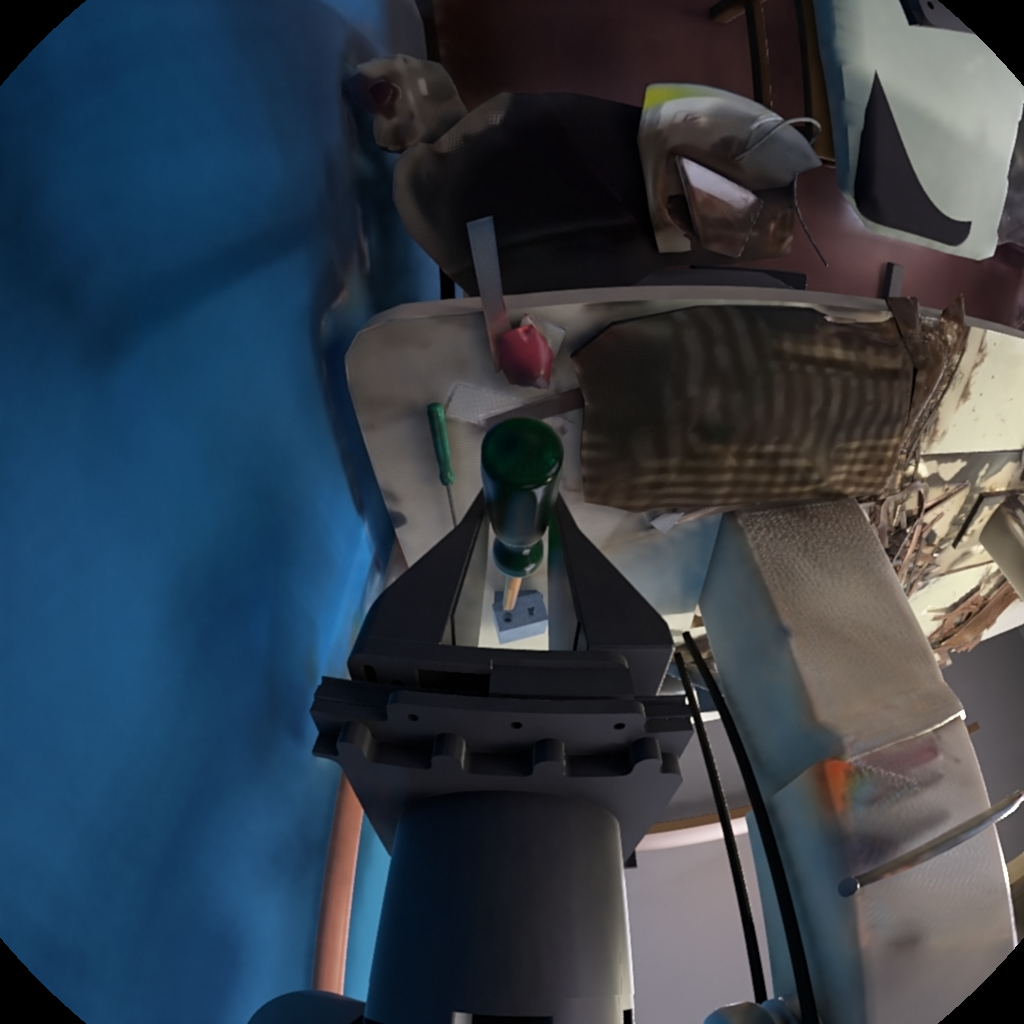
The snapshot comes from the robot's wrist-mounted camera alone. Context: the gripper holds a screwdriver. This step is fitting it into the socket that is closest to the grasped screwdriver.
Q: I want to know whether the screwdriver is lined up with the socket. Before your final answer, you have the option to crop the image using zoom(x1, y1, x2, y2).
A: zoom(450, 550, 550, 650)
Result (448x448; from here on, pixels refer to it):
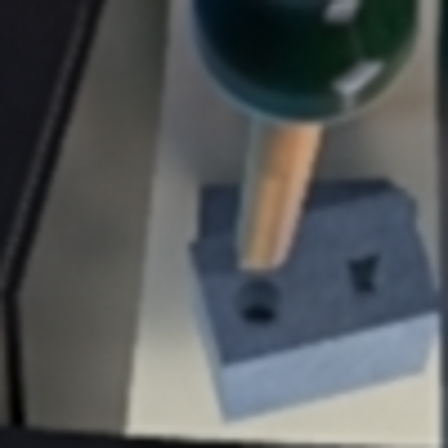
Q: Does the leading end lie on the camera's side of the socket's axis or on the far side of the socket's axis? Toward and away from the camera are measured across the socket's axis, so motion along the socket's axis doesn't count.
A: Far side
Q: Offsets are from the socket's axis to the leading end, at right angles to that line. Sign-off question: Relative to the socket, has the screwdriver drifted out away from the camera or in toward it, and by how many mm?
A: Out away from the camera, 5.5 mm
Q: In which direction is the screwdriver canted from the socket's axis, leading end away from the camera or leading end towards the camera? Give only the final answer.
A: Away
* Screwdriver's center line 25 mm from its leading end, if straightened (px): x=260, y=212
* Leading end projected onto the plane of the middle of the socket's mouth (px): x=258, y=266
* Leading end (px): x=258, y=264
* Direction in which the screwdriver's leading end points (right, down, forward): [-0.02, 0.41, 0.91]
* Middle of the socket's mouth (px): x=257, y=301
